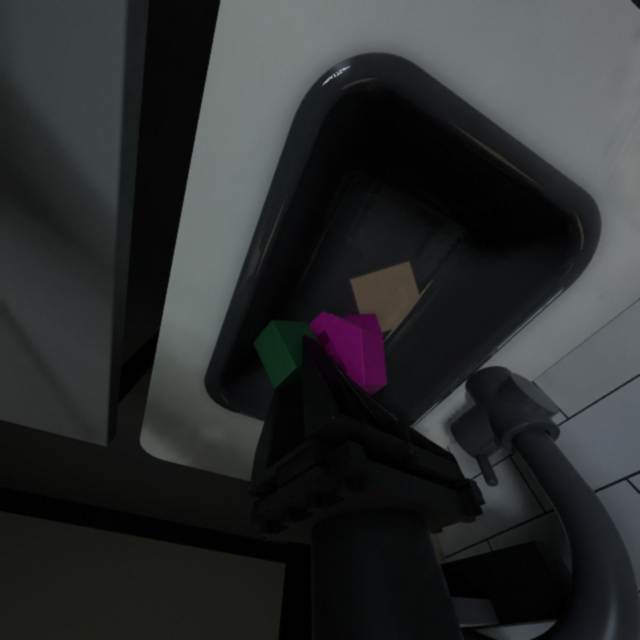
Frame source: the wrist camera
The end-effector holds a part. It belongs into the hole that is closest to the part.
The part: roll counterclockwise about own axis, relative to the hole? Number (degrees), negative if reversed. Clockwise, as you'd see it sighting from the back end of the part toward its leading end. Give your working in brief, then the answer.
Across its leading end, its midline runs from [297, 332] to [320, 372]
Matched to the hole, that would run from [297, 332] to [320, 372]
So it's rolled about 0°
So: 0
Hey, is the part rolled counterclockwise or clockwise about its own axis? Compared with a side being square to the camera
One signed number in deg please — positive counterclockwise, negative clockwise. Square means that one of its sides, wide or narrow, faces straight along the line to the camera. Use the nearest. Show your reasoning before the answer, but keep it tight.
Across its leading end, its midline runs from [297, 332] to [320, 372]
Square to the camera, that would run from [306, 327] to [310, 376]
So it's rolled about 32° counterclockwise
So: +32
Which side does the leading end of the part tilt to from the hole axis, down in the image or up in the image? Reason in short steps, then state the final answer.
Leading end at [308, 351]
30 mm back along its center line: [279, 353]
If it were straight, that would be at [279, 347]
The difference has a component of 5.6 px down in the image
At about 1.46 px/mm, that's 5.6 / 1.46 = 3.8 mm
Its back end leans asin(3.8 / 30) = 7° that way, so its leading end points up in the image
So: Up
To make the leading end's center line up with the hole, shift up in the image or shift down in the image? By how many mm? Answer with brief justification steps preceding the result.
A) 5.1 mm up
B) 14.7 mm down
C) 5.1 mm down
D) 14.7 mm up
Leading end at [308, 351], hole at [323, 359]
Gap along the axis ≈ 6.8 mm
Pushed straight in, it lands at [314, 352]
Its miss has a component of 6.5 px up in the image
Scale that way ≈ 1.28 px/mm
Offset = 6.5 / 1.28 = 5.1 mm
So: C
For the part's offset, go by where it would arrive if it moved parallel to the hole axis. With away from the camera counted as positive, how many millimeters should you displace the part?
-10.7 mm
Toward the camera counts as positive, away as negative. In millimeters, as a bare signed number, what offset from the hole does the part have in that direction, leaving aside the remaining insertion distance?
-10.7
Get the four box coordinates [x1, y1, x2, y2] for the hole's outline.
[303, 329, 347, 391]
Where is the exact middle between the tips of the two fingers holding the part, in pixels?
[300, 349]
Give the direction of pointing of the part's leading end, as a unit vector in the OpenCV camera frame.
[0.62, 0.05, 0.78]
